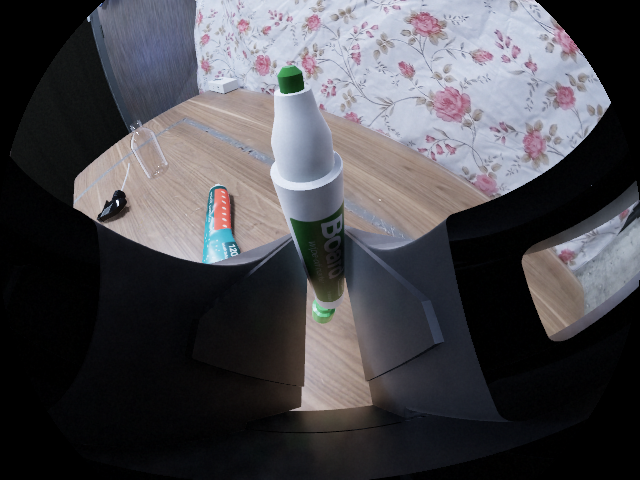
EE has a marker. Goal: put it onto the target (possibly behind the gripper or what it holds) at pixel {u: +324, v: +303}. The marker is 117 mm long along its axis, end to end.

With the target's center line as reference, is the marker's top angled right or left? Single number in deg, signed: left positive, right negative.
8
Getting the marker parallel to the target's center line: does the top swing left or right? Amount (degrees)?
Right, 8°
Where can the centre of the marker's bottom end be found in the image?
(329, 295)
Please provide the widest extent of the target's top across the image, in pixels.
16 px
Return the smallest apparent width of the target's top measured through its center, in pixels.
15 px
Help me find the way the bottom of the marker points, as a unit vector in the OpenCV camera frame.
[0.10, 0.55, 0.83]
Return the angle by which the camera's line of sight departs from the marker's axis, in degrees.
19°
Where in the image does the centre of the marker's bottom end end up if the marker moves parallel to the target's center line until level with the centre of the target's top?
(327, 305)
